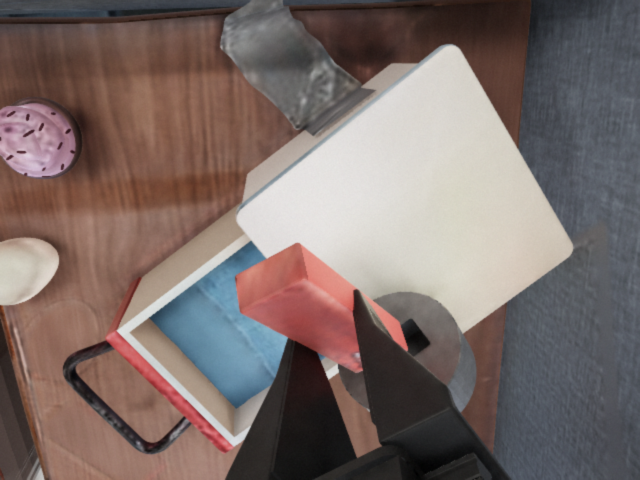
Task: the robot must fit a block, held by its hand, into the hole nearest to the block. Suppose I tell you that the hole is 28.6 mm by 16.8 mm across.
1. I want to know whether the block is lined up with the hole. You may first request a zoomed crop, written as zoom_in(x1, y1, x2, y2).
zoom_in(250, 190, 460, 400)
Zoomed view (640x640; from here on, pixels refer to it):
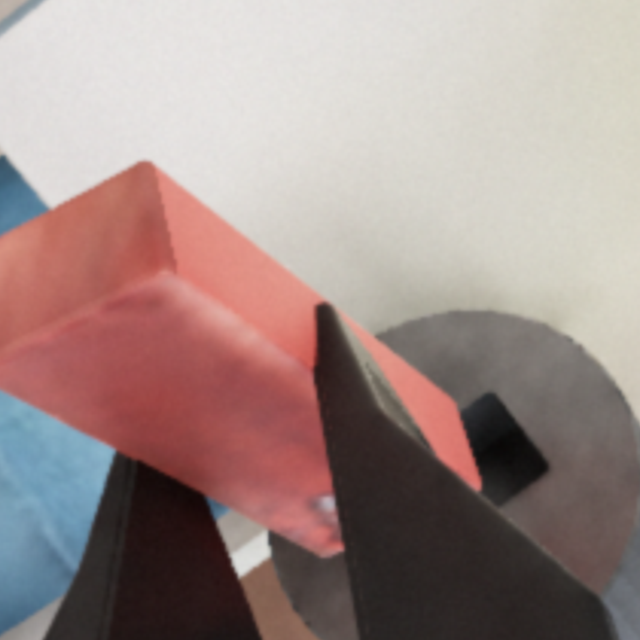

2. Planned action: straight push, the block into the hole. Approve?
Not yet. Swing the block's rear end 5 deg right and 5 deg up in the image, pivoting on its leading end. Turn it 17 deg counterclockwise, as seen from its rear end. Move the block 6.6 mm right and 0.7 mm up in the image. Then guide it straight in.

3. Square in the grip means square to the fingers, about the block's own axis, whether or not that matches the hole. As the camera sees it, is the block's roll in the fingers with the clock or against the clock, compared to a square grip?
with the clock

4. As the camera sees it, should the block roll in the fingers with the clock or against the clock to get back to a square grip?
against the clock

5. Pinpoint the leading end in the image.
[389, 480]

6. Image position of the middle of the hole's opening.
[444, 483]

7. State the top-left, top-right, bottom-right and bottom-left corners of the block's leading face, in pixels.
[299, 468], [455, 397], [487, 492], [323, 562]

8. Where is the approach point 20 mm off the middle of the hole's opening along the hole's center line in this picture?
[399, 430]

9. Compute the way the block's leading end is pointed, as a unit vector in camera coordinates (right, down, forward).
[0.51, 0.43, 0.75]

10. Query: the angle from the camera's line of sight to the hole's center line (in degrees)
29 deg

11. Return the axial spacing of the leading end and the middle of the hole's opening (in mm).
6.2 mm

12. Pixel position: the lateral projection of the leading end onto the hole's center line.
[431, 467]

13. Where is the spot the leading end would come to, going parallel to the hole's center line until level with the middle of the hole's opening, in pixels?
[403, 495]

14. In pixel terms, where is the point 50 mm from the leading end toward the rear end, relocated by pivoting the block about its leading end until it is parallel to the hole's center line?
[251, 330]
